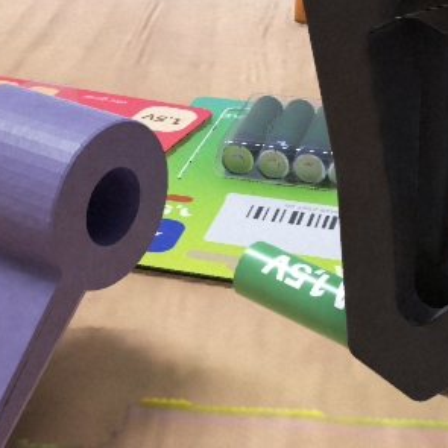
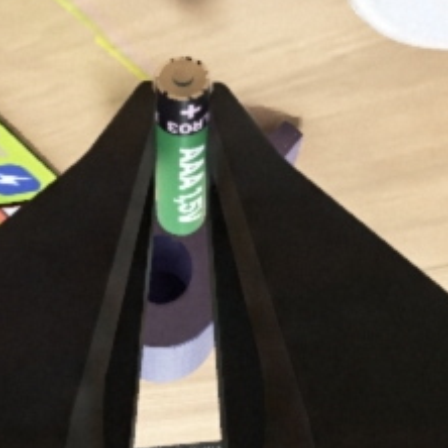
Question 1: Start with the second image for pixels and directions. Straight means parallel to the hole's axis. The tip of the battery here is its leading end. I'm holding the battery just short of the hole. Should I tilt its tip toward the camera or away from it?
Away from the camera.
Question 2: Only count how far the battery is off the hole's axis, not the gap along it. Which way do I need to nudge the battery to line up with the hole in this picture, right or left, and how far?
Left, 4.6 mm
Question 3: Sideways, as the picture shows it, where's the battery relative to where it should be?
Too far right
